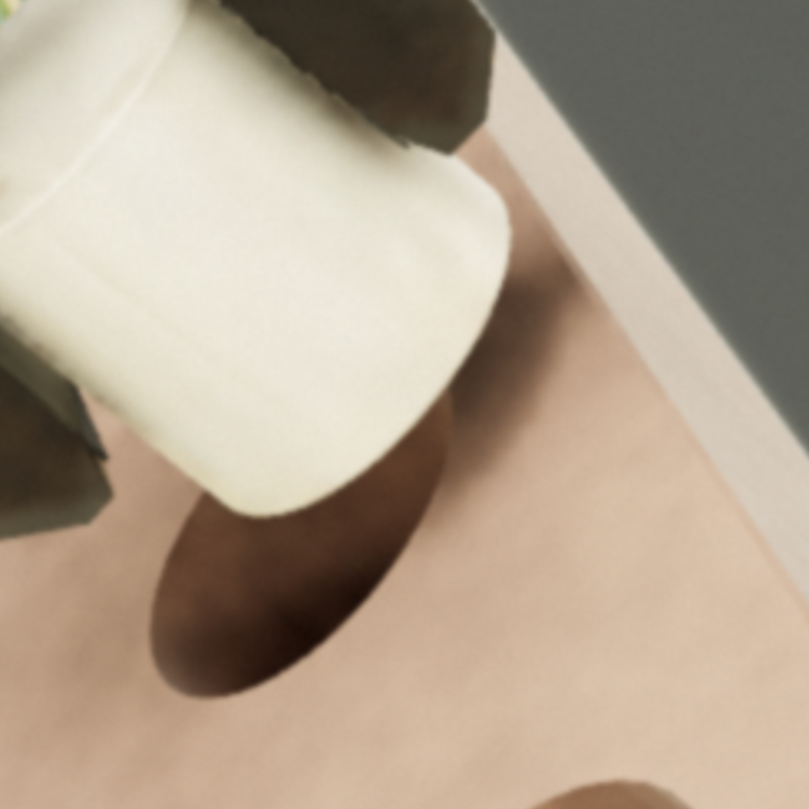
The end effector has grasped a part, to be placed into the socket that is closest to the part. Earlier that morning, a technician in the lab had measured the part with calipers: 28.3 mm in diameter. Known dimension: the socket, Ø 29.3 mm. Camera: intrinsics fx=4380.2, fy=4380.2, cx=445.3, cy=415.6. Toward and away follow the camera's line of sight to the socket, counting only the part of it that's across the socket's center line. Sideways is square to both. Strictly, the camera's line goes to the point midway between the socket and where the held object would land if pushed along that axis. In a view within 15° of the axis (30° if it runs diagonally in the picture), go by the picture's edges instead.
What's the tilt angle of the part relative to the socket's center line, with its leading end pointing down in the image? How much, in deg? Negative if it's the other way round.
0
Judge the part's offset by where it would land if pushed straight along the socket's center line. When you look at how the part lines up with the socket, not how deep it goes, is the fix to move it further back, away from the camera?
Yes
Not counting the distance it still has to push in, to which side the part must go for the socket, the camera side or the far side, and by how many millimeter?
To the far side, 4.7 mm.
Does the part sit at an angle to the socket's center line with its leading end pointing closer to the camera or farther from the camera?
closer
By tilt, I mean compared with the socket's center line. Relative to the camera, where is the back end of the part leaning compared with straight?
Away from the camera
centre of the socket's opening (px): (298, 522)
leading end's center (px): (363, 349)
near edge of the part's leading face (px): (436, 404)
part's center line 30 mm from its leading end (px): (45, 84)
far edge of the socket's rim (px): (227, 459)
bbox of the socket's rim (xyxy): [149, 351, 451, 698]
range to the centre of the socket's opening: 30.9 cm
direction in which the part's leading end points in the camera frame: [0.69, 0.57, 0.45]
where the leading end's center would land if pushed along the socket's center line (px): (432, 408)
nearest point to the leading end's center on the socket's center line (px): (227, 465)
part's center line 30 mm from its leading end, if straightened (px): (50, 88)
